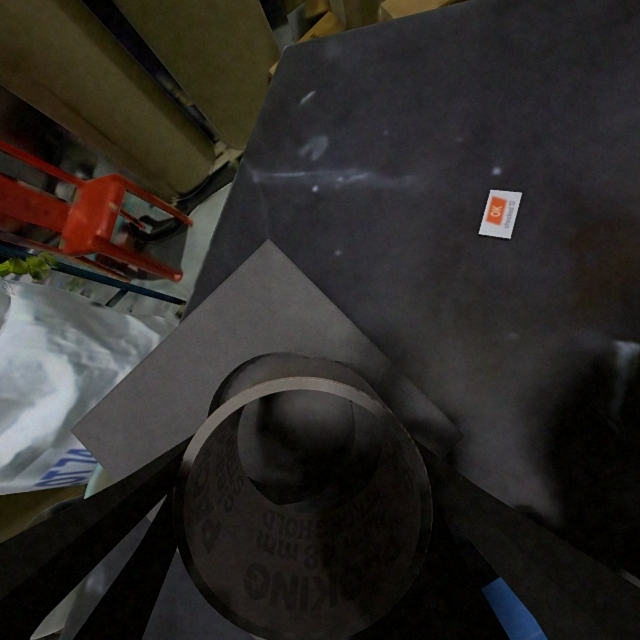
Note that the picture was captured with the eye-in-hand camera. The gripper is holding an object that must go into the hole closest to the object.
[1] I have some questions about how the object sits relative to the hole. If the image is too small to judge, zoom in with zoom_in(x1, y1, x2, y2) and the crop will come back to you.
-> zoom_in(160, 220, 500, 560)
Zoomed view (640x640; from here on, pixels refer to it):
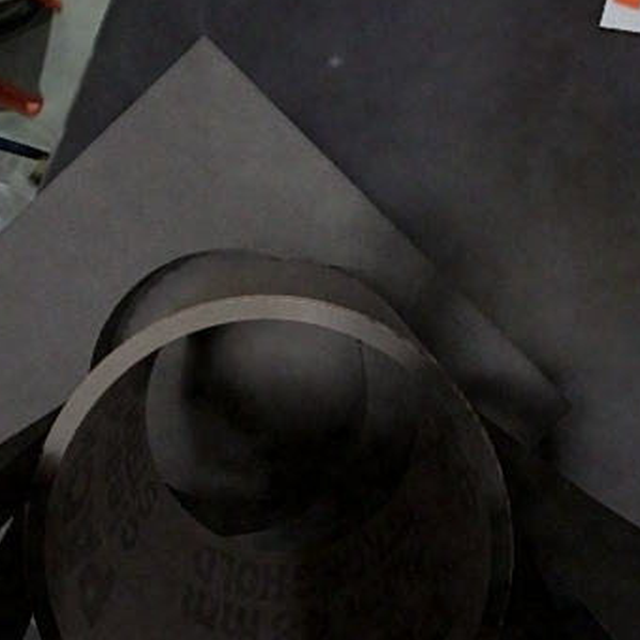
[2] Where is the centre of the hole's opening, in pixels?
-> (226, 389)
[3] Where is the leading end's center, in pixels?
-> (281, 411)
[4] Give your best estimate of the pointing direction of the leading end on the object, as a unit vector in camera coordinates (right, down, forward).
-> [0.01, 0.04, 1.00]
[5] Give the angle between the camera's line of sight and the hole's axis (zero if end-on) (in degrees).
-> 23
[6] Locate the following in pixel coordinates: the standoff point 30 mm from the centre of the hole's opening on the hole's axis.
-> (203, 441)
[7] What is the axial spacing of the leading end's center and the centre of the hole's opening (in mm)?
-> 10
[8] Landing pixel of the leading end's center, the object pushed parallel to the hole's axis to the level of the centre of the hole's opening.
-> (283, 396)
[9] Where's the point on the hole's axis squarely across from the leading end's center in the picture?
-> (220, 404)
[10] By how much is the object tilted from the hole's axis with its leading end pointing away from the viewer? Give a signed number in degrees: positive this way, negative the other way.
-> -1
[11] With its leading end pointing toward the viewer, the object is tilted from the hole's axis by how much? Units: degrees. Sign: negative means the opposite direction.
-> 1
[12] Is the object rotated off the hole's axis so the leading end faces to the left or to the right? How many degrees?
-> 1° left
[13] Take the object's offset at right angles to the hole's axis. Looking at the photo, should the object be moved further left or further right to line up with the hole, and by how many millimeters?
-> Further left, 17 mm
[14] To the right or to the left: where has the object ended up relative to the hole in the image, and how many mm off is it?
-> To the right, 17 mm
